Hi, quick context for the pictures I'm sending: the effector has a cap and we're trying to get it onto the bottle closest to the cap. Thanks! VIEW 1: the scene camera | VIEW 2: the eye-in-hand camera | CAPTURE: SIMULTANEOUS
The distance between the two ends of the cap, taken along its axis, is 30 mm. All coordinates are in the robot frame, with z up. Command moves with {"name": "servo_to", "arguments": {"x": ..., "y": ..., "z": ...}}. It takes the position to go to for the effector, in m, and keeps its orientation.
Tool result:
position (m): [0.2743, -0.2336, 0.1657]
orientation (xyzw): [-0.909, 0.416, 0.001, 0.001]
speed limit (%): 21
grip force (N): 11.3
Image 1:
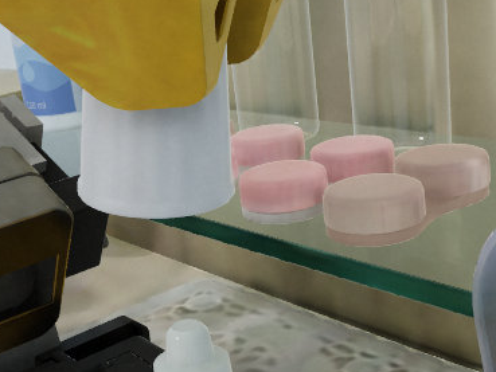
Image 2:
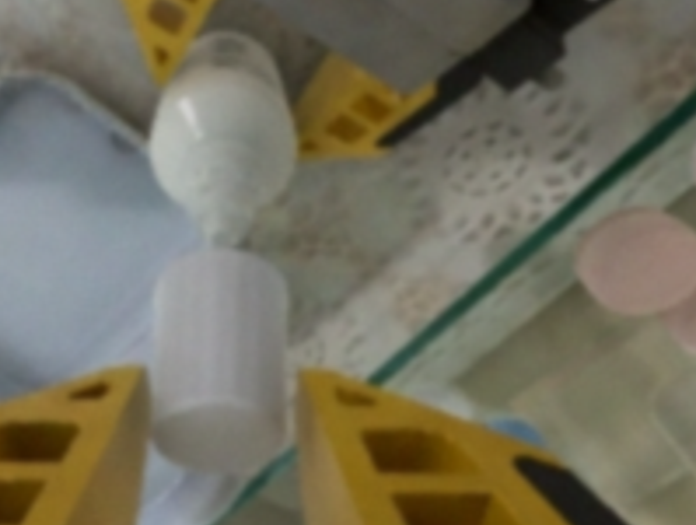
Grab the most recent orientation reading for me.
[-0.909, 0.416, 0.001, 0.001]

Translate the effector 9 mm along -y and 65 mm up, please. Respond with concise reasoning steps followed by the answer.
Now at [0.2743, -0.2336, 0.1657]
Move by [0.0000, -0.0090, 0.0650]
x: 0.2743 + 0.0000 = 0.2743
y: -0.2336 - 0.0090 = -0.2426
z: 0.1657 + 0.0650 = 0.2307
Answer: {"name": "servo_to", "arguments": {"x": 0.2743, "y": -0.2426, "z": 0.2307}}
